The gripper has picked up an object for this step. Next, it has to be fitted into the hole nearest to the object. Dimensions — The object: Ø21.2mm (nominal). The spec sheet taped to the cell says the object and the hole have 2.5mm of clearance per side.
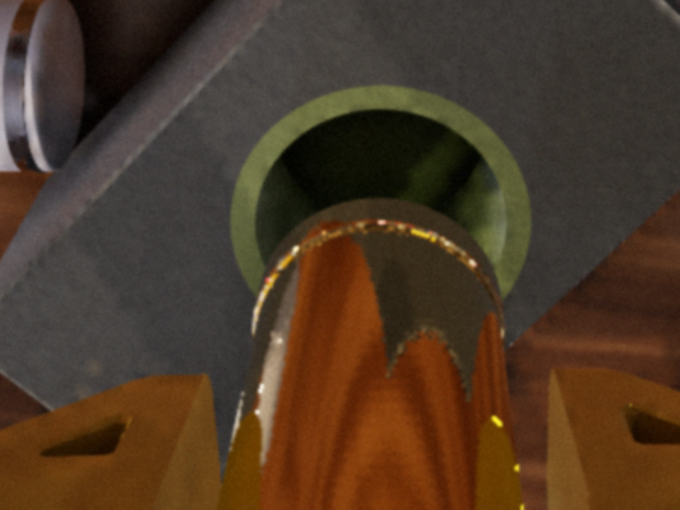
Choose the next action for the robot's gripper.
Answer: Move the object 3.5 mm away from the camera. Then slide it straight in.
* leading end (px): (379, 309)
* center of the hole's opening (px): (380, 225)
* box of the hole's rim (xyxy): [255, 109, 506, 335]
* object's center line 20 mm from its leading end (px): (374, 463)
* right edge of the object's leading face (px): (501, 310)
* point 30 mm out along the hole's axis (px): (380, 409)
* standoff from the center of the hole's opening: 21.1 mm
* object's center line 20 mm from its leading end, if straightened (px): (379, 465)
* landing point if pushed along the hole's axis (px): (379, 194)
